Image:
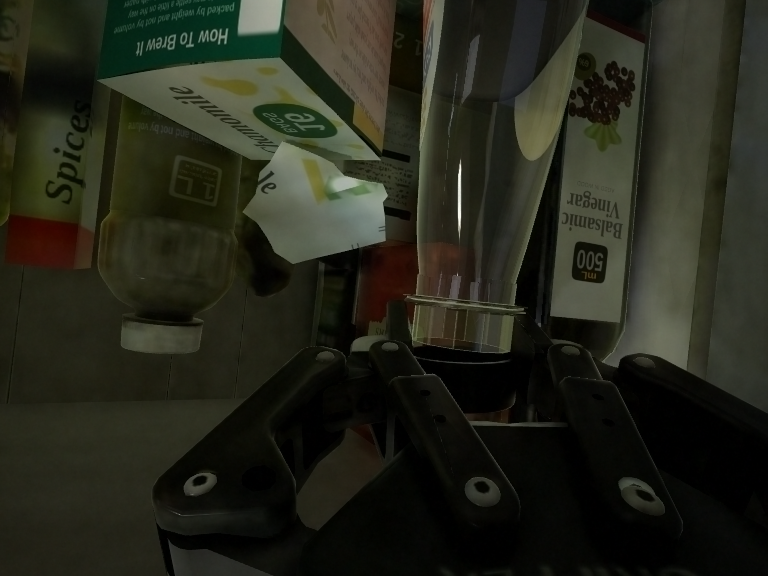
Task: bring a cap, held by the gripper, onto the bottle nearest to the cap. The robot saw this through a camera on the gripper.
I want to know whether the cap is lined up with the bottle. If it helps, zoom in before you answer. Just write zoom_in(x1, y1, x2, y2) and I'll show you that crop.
zoom_in(370, 210, 580, 420)
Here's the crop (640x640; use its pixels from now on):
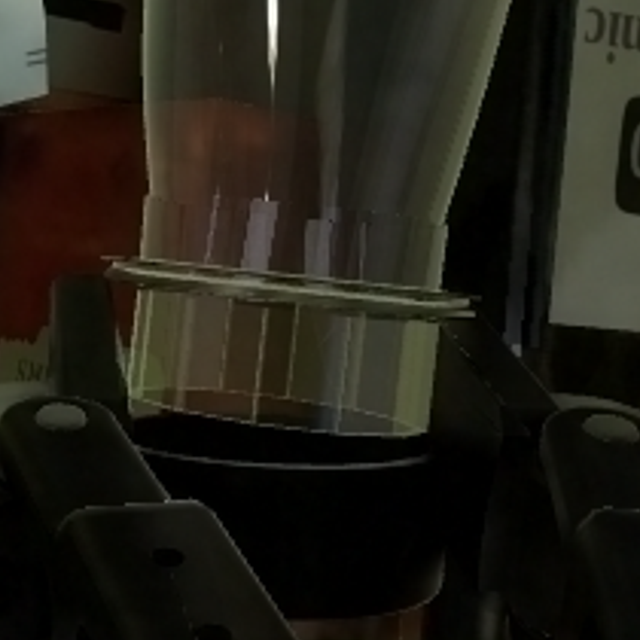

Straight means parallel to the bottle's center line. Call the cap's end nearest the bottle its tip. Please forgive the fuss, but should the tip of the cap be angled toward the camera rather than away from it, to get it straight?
No

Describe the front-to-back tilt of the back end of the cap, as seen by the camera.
Leaning away from the camera

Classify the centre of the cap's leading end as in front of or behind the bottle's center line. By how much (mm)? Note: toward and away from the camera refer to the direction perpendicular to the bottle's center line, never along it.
Can't tell exactly from this view: probably between 4 mm in front and 11 mm behind. I'd look again from closer, or from another side.

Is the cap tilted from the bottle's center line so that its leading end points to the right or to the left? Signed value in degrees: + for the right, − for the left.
-5

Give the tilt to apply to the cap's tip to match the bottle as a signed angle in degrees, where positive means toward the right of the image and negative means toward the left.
+5°

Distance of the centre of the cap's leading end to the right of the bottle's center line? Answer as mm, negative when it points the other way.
0

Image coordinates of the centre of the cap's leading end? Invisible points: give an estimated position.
(270, 435)

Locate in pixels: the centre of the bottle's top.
(271, 409)

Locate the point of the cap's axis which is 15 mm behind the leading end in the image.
(266, 563)

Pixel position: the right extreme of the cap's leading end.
(451, 445)

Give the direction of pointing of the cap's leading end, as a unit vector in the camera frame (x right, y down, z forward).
[0.03, -1.00, -0.01]

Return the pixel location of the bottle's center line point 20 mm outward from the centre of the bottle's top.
(252, 579)

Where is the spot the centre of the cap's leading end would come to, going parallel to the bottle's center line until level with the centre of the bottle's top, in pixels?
(272, 410)

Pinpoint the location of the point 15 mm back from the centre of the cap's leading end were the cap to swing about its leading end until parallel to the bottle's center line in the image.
(255, 563)
